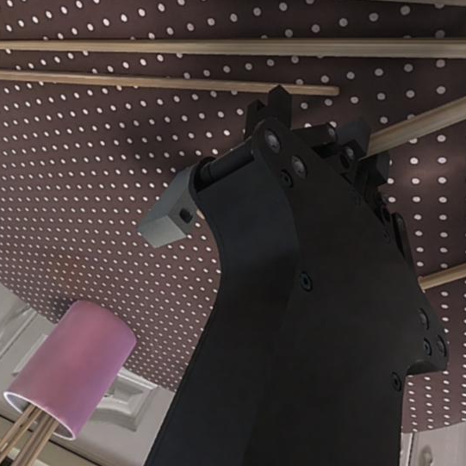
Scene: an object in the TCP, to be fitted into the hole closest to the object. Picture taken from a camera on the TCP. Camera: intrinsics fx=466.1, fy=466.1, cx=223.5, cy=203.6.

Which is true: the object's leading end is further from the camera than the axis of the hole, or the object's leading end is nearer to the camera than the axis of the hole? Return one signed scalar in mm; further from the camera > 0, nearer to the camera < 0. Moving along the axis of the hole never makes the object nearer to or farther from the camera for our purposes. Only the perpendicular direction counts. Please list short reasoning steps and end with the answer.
Leading end at (201, 212), hole at (186, 215)
Gap along the axis ≈ 13.9 mm
Pushed straight in, it lands at (184, 218)
Its miss has a component of 2.7 px nearer to the camera
Scale that way ≈ 1.37 px/mm
Offset = 2.7 / 1.37 = 2.0 mm
Answer: -2.0
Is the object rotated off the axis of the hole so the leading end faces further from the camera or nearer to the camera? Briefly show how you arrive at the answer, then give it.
If it were straight, the object would be seen about 44° from end-on
It's seen about 40° from end-on
Its tail end leans 44 - 40 = 4° nearer to the camera, so its leading end points further from the camera
Answer: Further
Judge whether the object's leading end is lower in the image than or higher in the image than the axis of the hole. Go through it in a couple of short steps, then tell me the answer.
Leading end at (201, 212), hole at (186, 215)
Gap along the axis ≈ 13.9 mm
Pushed straight in, it lands at (184, 218)
Its miss has a component of 3.1 px toward the bottom of the picture
Scale that way ≈ 1.82 px/mm
Offset = 3.1 / 1.82 = 1.7 mm
Answer: Lower
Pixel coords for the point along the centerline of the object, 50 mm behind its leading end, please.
(267, 185)
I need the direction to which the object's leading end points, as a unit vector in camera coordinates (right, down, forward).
[-0.63, 0.25, 0.73]
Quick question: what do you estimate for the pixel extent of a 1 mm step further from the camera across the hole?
1.4
